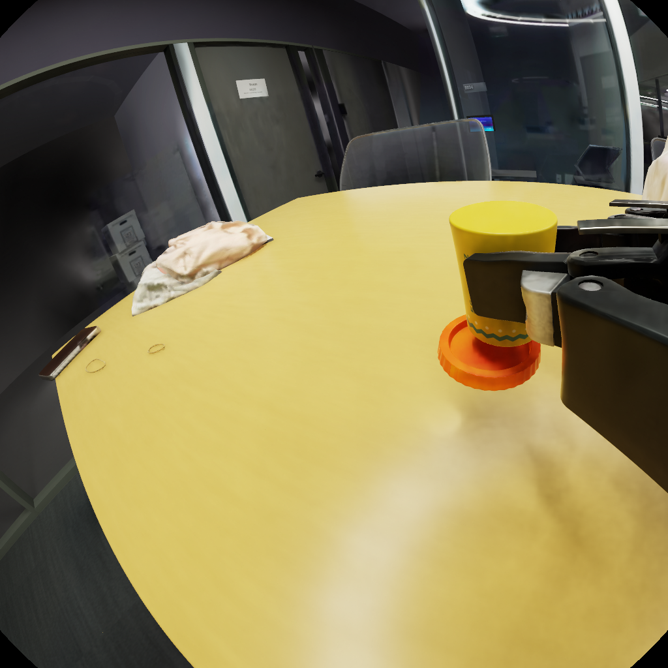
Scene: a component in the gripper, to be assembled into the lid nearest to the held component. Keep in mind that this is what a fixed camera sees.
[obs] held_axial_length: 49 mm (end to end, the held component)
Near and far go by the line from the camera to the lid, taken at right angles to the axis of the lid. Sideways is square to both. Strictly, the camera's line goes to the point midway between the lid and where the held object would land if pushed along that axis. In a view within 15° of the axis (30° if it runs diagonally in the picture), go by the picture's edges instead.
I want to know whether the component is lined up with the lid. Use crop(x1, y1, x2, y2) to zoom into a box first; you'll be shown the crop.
crop(350, 130, 610, 390)
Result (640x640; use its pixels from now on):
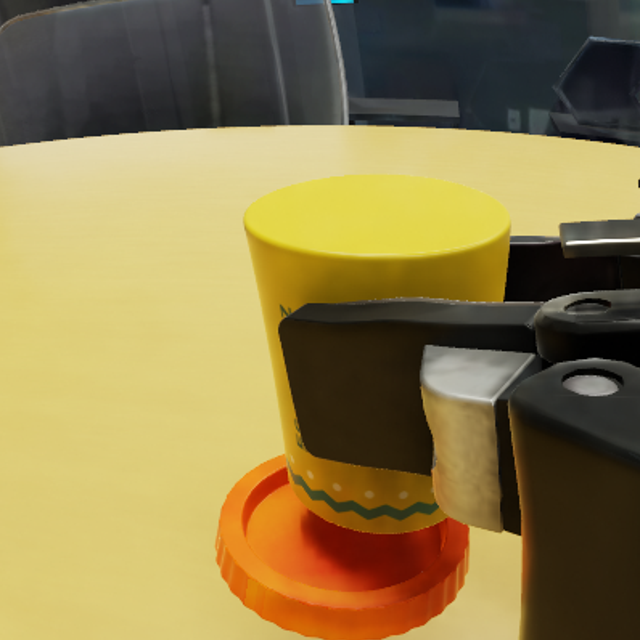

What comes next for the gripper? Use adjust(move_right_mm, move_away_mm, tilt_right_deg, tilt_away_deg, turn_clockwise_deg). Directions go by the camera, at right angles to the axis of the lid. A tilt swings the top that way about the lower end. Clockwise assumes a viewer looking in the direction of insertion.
adjust(-5.9, -3.8, 1, 1, 0)

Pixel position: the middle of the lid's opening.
(345, 516)

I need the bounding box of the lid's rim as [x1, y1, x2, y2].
[242, 456, 446, 590]

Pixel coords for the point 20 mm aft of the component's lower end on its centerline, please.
(382, 375)

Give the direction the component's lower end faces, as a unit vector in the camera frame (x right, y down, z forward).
[0.28, 0.79, 0.55]

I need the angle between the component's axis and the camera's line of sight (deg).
54

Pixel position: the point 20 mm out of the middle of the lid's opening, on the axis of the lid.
(349, 423)

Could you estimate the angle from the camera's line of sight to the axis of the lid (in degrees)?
52

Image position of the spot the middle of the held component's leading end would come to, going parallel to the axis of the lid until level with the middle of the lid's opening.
(376, 506)
